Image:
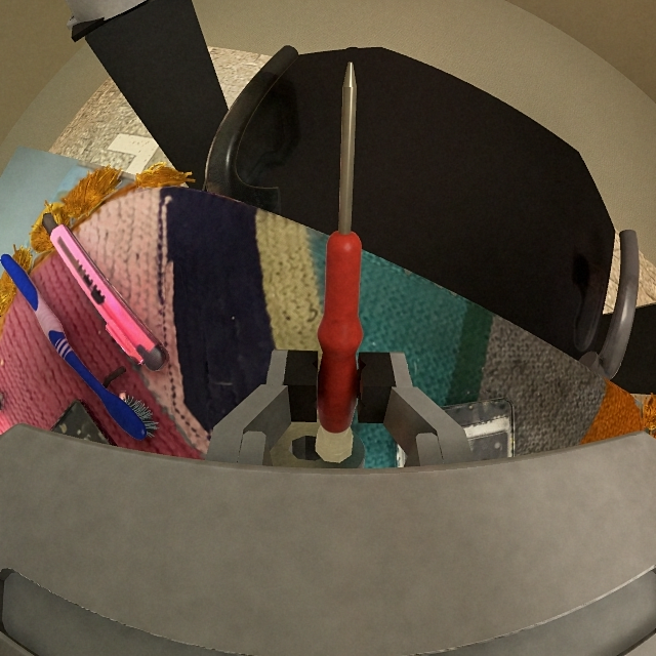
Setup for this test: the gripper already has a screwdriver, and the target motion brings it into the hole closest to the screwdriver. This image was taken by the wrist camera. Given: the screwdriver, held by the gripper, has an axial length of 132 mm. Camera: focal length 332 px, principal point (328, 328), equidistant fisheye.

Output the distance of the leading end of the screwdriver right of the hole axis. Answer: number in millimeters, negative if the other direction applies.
+10.3

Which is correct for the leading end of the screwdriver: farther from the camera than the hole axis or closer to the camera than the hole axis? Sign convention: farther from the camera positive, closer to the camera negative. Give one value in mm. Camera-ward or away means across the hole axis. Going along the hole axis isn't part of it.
-6.2

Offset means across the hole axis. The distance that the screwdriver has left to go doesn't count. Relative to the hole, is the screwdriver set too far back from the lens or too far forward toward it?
Too far forward toward the lens, 6.2 mm.

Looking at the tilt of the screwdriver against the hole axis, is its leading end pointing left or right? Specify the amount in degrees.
0°

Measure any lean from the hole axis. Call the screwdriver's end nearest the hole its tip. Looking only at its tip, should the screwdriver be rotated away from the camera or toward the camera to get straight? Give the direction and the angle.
Toward the camera, 19°

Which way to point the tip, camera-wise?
Toward the camera.
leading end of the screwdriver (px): (334, 447)
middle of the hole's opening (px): (309, 447)
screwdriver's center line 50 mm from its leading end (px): (338, 359)
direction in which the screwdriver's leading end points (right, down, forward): [-0.02, 0.81, 0.59]
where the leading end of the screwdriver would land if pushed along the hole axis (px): (333, 456)
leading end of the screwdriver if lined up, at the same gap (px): (309, 438)
